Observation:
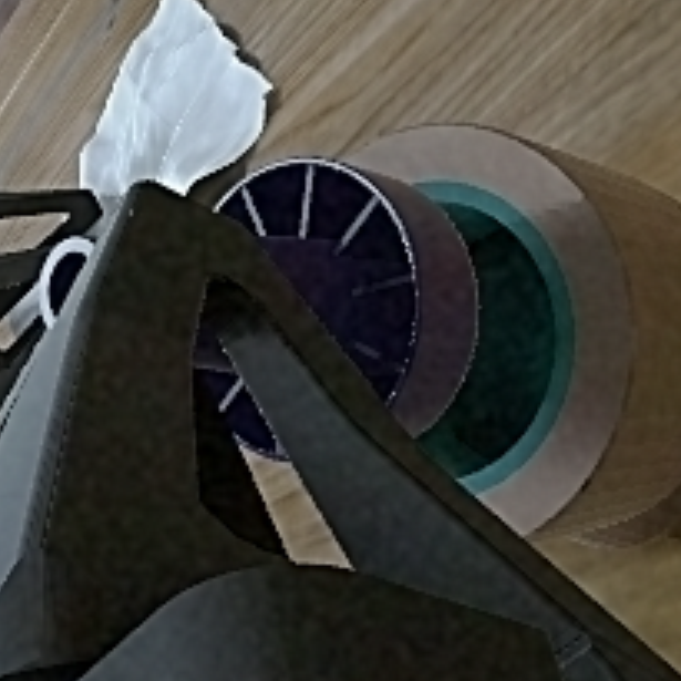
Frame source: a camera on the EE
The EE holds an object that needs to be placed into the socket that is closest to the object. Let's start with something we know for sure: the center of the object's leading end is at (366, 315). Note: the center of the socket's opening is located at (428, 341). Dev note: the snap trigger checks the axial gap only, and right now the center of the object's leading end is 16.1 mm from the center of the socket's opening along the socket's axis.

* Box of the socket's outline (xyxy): [314, 200, 555, 481]
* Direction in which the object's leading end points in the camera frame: [0.54, 0.03, 0.84]
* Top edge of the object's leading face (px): (376, 180)
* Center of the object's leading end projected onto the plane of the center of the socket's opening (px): (432, 320)
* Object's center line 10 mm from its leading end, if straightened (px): (320, 312)
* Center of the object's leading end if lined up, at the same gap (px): (362, 337)
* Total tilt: 1°
